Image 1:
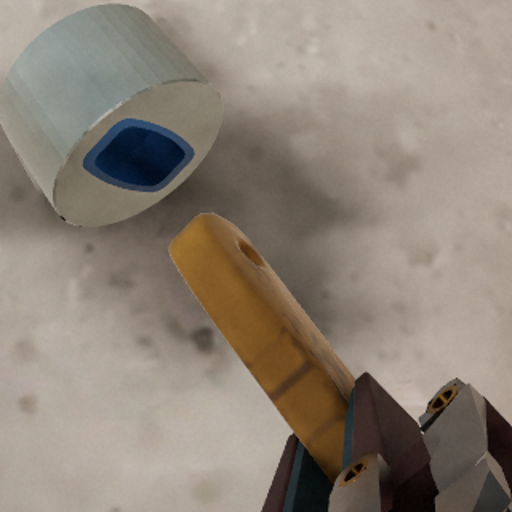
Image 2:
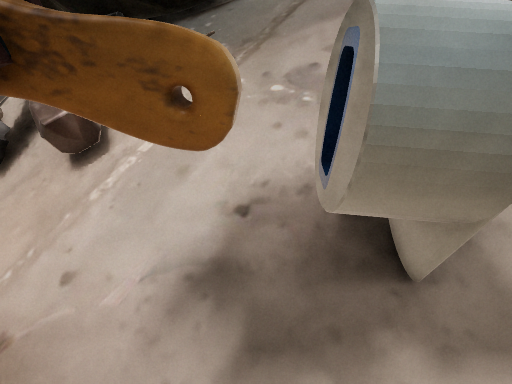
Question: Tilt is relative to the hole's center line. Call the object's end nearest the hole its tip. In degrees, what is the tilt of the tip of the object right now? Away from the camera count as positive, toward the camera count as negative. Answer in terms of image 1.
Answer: +10°
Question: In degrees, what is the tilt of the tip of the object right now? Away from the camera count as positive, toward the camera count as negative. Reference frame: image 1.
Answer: +10°
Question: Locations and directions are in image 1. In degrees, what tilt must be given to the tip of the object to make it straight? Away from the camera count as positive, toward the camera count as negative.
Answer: -10°
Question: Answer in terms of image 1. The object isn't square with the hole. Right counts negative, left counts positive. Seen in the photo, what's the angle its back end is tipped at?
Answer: 2°
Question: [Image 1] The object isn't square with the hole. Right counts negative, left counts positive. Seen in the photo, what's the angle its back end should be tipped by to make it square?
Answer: -2°
